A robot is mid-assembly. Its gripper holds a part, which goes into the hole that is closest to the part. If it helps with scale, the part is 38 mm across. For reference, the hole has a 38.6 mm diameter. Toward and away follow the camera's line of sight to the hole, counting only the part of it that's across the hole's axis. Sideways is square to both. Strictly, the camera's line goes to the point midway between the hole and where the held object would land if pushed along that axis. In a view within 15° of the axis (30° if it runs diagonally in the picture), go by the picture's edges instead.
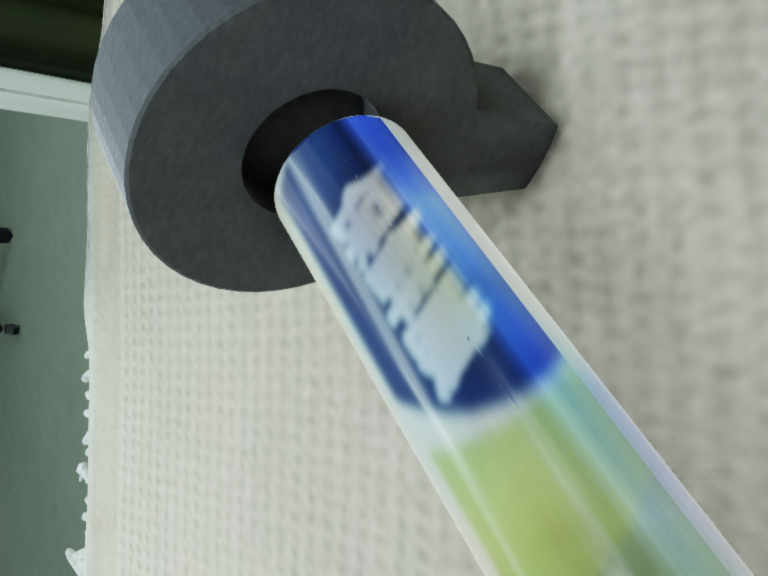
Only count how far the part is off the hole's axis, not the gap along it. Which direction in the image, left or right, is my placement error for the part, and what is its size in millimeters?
Right, 3.1 mm

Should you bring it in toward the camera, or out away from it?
In toward the camera
